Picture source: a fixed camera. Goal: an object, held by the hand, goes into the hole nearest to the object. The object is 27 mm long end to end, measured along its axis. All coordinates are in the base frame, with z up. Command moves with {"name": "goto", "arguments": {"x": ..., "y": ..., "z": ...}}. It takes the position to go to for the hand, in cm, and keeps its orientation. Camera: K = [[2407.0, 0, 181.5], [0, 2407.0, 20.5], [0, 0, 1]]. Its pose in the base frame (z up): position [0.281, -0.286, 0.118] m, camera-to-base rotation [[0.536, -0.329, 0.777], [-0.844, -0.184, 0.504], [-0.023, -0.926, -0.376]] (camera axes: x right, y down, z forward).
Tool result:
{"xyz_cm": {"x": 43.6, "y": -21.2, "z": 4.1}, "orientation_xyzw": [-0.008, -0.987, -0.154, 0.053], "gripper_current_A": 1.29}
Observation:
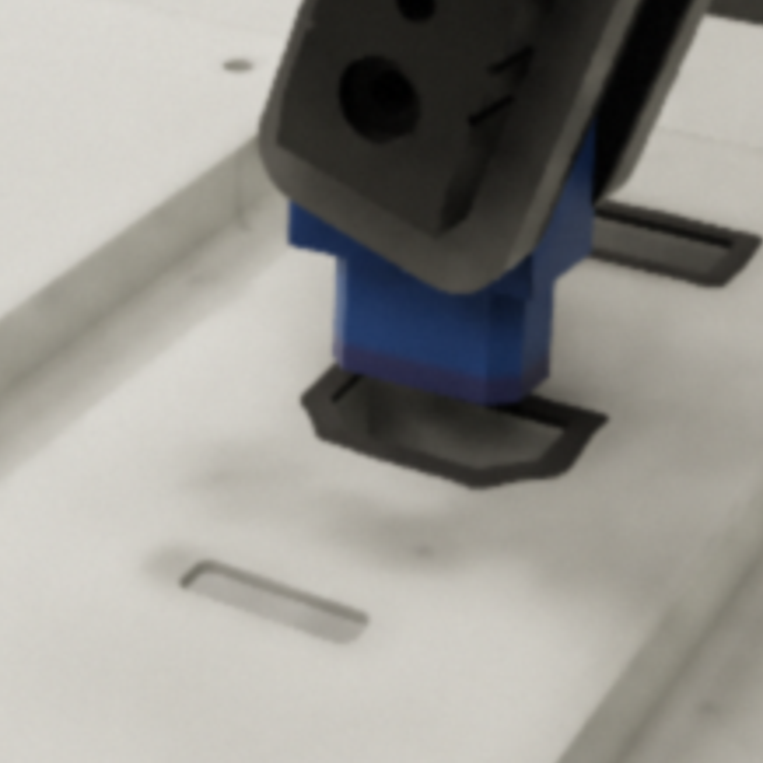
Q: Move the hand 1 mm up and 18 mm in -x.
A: {"name": "goto", "arguments": {"x": 41.8, "y": -21.2, "z": 4.2}}

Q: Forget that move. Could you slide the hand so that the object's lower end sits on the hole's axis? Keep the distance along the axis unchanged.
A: {"name": "goto", "arguments": {"x": 43.3, "y": -21.4, "z": 4.1}}
